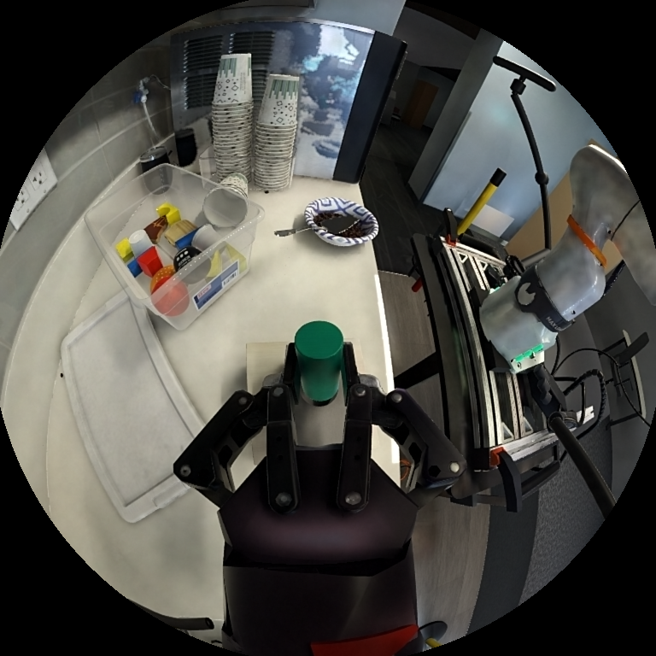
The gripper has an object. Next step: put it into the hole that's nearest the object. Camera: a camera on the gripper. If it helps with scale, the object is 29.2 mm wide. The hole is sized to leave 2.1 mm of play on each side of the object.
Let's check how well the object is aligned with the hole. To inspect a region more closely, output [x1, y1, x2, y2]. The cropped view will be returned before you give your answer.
[260, 330, 390, 460]
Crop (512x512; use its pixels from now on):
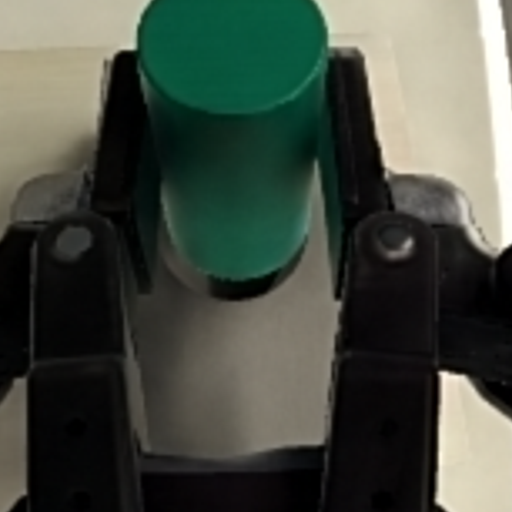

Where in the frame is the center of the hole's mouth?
[232, 224]

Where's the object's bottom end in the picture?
[238, 215]

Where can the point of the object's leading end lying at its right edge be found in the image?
[309, 213]

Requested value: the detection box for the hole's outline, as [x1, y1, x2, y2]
[154, 151, 307, 301]

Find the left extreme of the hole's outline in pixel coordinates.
[154, 219]

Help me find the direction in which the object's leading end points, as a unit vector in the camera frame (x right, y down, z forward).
[-0.01, 0.65, 0.76]

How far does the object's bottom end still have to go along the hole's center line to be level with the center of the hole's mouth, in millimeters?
Can't tell exactly at this size: probably 0 to 11 mm. A closer look would help.

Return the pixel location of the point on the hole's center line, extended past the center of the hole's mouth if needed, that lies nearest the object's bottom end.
[238, 216]

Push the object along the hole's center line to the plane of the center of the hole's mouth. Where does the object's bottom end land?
[231, 224]

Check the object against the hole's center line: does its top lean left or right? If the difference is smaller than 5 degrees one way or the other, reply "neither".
Left

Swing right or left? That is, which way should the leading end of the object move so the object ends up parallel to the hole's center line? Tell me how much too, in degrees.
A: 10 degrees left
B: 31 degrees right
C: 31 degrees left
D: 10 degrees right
A

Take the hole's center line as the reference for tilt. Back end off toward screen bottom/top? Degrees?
Toward screen top, 13°

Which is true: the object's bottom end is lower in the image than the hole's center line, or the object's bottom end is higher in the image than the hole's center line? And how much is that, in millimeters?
0.0 mm
